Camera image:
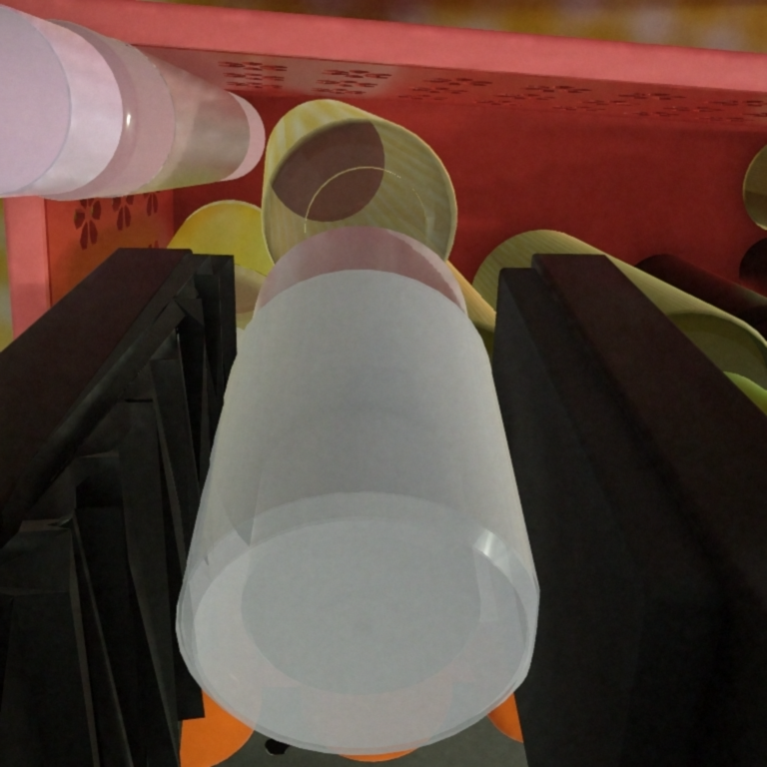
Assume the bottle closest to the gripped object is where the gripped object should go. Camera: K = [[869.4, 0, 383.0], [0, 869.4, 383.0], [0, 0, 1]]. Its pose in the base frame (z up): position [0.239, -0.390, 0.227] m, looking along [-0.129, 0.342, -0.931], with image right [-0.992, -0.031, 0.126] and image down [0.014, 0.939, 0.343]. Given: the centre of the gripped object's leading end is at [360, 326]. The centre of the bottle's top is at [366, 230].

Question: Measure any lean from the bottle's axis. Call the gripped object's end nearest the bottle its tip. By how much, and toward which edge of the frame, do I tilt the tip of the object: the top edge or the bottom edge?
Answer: 11° toward the bottom edge
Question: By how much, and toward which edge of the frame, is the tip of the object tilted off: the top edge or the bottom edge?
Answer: 11° toward the top edge
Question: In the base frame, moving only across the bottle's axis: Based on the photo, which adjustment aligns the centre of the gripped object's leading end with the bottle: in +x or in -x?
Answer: -x
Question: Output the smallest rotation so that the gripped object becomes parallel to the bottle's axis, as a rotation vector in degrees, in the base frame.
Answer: [12, -5, 0]
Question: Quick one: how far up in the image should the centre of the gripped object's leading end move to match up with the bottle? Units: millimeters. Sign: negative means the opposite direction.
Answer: 4.0
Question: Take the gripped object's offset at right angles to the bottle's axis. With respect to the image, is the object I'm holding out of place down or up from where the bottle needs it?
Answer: down
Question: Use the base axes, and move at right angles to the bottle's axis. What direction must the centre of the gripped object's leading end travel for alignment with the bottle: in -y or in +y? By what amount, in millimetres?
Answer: -y, 4.1 mm
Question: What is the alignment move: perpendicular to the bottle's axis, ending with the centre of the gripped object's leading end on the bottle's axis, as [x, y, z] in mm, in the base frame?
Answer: [-4.4, -4.1, 0.0]
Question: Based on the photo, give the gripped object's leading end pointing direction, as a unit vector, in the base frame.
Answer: [-0.09, -0.20, -0.97]
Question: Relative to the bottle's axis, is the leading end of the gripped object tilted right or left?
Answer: right
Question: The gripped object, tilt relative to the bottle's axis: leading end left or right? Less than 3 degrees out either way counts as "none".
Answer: right
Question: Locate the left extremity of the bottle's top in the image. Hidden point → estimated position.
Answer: [304, 232]
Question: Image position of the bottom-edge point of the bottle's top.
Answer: [367, 291]
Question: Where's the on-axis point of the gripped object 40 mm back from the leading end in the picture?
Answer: [361, 593]
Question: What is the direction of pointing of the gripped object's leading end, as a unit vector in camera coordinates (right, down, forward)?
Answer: [-0.02, -0.53, 0.85]
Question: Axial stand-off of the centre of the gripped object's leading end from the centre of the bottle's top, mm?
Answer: Can't tell exactly from nearly end-on: about 31 to 44 mm. A look from the side would settle it.
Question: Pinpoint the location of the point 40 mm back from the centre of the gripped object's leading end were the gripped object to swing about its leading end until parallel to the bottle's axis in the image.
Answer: [422, 495]
